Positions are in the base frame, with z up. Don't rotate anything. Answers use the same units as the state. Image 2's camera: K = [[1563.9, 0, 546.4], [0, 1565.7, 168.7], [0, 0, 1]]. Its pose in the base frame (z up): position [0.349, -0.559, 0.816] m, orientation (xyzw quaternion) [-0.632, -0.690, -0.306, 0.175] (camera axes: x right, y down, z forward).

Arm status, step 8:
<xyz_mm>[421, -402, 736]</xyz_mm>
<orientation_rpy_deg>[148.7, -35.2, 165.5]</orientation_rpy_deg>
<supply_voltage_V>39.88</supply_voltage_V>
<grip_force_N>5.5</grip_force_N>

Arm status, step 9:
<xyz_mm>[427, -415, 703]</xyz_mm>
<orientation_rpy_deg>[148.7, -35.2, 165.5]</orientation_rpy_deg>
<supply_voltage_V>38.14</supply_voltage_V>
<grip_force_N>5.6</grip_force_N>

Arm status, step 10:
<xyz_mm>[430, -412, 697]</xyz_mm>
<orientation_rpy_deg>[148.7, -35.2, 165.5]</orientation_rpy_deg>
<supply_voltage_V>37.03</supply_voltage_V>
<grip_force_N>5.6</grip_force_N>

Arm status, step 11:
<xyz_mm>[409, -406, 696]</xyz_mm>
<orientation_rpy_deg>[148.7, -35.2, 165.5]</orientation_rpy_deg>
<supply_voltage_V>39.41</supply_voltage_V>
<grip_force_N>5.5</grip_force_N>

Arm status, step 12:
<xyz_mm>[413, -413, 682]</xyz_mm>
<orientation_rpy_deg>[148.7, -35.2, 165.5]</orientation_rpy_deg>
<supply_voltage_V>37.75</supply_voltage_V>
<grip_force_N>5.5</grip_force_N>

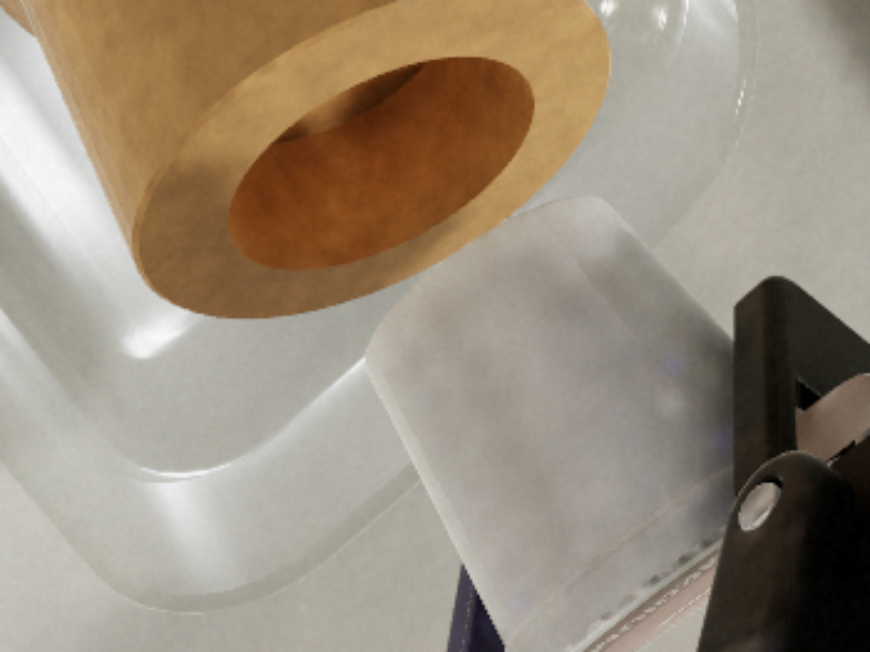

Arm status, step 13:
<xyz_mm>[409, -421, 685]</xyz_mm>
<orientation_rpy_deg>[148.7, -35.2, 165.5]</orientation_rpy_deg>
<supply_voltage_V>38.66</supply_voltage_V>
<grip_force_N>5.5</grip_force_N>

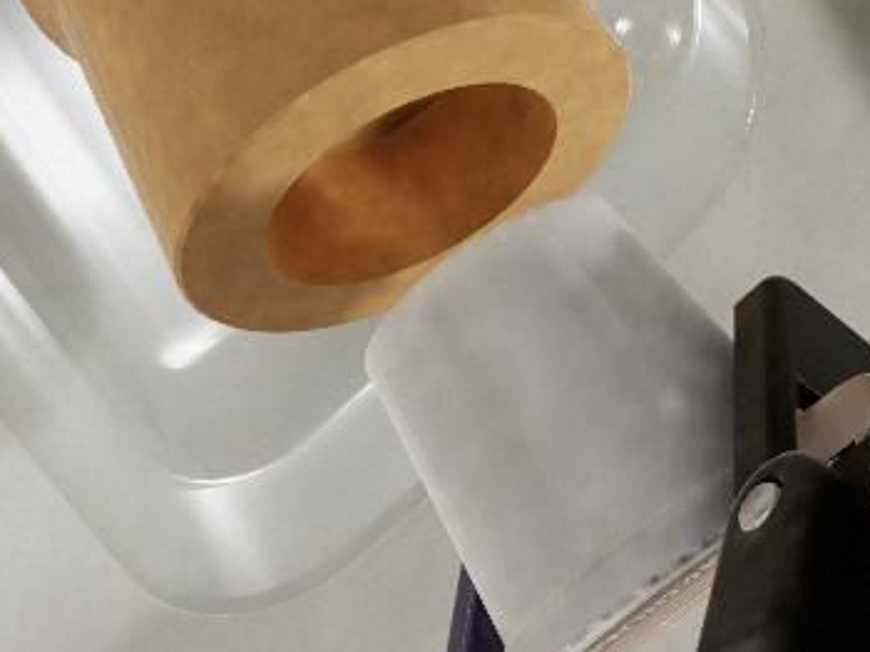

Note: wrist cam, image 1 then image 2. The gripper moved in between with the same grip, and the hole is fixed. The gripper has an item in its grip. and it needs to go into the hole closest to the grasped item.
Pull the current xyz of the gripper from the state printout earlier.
[409, -421, 685]

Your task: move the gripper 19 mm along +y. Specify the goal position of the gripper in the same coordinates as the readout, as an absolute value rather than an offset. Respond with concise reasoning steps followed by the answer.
Now at [409, -421, 685]
Move by [0, 19, 0]
x: 409 + 0 = 409
y: -421 + 19 = -402
z: 685 + 0 = 685
Final answer: [409, -402, 685]

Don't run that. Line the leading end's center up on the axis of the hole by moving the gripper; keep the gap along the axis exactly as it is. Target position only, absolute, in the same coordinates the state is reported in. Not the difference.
[410, -422, 684]
